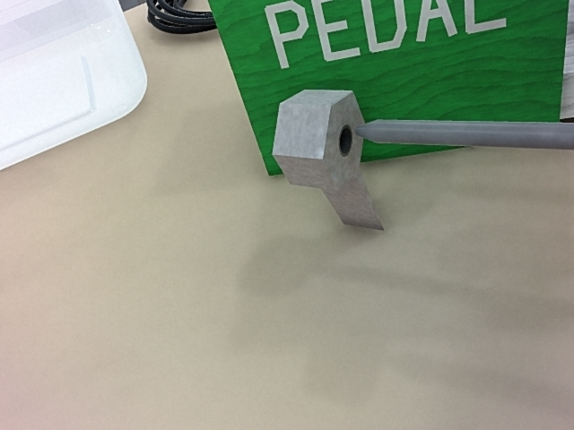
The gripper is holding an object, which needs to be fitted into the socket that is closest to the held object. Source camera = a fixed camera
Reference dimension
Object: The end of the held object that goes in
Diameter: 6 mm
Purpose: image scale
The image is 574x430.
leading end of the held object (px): [355, 130]
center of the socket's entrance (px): [345, 140]
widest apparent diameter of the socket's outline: 27 px
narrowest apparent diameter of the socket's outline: 11 px
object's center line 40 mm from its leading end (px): [517, 135]
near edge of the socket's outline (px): [339, 140]
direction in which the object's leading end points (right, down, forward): [-0.87, -0.10, 0.47]
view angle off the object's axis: 68°
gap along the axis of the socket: 2.6 mm
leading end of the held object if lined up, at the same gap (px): [354, 141]
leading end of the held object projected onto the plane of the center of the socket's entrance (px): [347, 130]
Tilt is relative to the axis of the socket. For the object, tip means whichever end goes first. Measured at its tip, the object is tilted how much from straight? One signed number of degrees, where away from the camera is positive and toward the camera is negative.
-3°
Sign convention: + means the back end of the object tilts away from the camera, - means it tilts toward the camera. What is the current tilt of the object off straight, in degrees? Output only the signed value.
+3
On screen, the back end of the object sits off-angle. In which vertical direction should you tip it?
Down
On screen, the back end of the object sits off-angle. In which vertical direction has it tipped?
Up
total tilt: 3°
